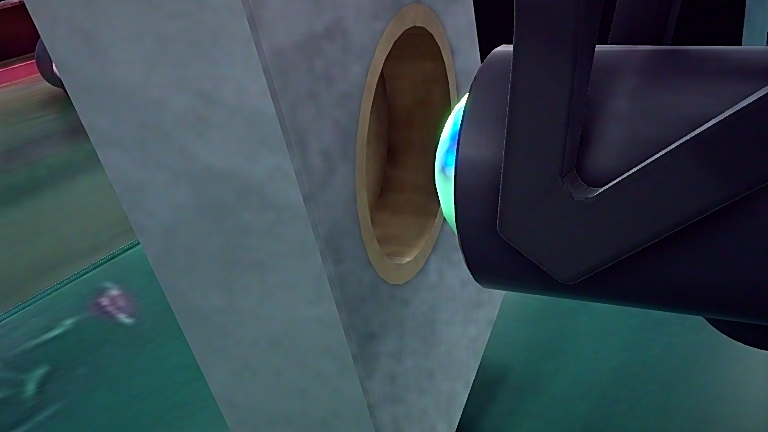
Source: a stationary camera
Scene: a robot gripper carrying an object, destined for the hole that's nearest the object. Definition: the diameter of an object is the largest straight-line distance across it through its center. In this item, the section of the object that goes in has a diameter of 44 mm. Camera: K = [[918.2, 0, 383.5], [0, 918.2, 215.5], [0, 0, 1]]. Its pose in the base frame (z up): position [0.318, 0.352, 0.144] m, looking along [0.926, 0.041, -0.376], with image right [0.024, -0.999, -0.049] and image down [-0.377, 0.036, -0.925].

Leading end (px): (444, 164)
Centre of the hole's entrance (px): (413, 146)
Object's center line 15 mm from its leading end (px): (522, 169)
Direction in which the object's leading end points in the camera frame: [-0.89, -0.09, 0.44]
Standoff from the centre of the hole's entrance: 7.2 mm
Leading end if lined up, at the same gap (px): (449, 148)
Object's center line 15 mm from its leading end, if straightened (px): (523, 170)
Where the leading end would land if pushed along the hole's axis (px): (408, 161)
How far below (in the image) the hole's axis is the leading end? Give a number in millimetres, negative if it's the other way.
2.9
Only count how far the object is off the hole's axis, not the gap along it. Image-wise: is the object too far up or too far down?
Too far down
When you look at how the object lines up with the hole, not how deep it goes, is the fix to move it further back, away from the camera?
Yes
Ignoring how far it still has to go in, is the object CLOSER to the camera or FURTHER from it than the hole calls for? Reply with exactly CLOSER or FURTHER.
CLOSER
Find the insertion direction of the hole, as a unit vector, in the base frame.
[0.36, 0.93, 0.00]
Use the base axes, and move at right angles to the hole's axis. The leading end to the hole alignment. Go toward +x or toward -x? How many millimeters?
2.6 mm +x
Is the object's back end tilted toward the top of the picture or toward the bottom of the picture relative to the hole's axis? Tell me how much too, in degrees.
1.0° up
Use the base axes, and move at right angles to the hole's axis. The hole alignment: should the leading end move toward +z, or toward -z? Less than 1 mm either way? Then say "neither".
+z
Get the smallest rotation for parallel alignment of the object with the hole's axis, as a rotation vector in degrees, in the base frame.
[2, -1, 3]
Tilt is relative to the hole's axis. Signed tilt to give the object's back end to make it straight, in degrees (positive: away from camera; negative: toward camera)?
+4.0°
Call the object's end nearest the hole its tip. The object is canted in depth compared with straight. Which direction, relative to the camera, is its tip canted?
Away from the camera
